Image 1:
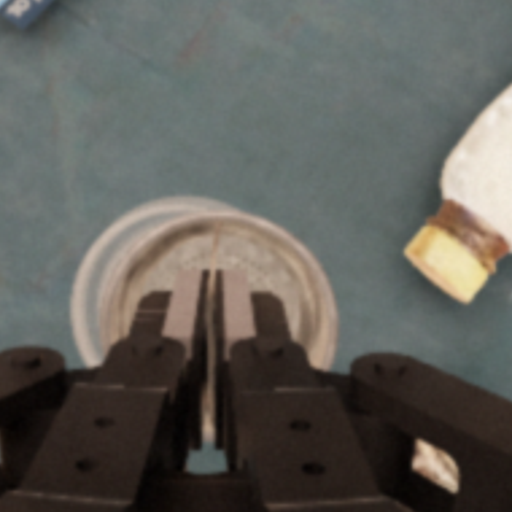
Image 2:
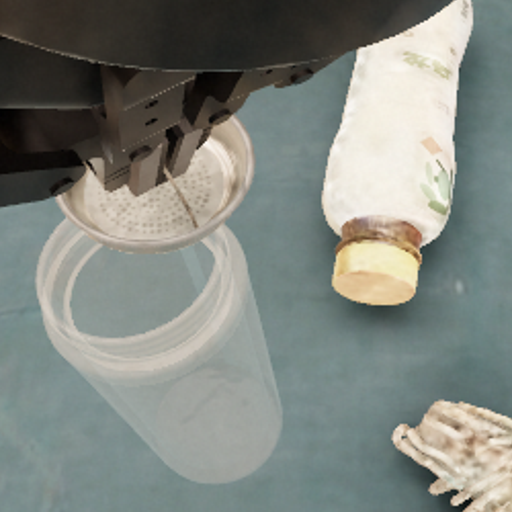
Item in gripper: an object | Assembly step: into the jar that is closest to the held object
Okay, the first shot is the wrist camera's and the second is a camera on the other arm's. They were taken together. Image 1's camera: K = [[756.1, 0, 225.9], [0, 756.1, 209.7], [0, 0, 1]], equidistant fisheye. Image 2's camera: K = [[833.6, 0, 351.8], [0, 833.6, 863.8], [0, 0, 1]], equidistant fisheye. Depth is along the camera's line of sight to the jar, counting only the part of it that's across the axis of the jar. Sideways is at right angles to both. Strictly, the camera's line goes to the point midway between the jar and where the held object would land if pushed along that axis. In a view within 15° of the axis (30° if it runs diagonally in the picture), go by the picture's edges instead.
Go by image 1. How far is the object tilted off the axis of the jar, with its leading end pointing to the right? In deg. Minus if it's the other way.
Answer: -6.2
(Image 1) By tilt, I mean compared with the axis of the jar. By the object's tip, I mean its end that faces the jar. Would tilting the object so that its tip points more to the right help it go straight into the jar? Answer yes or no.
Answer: yes
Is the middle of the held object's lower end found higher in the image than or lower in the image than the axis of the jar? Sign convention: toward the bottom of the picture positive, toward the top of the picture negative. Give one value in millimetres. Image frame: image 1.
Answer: 0.0
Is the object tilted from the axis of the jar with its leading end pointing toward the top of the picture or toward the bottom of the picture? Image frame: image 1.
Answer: Up
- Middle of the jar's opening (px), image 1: [171, 311]
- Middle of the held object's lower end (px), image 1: [219, 316]
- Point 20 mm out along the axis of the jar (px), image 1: [157, 314]
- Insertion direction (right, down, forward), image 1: [0.10, 0.09, 0.99]
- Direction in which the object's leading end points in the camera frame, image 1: [-0.01, -0.07, 1.00]
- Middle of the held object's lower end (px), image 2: [154, 187]
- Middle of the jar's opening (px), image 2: [126, 260]
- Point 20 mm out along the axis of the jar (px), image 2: [110, 230]
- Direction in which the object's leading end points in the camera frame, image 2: [-0.19, -0.31, 0.93]
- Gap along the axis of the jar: 27.0 mm
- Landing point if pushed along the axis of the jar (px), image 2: [172, 231]
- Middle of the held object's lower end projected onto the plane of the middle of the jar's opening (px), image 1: [230, 311]
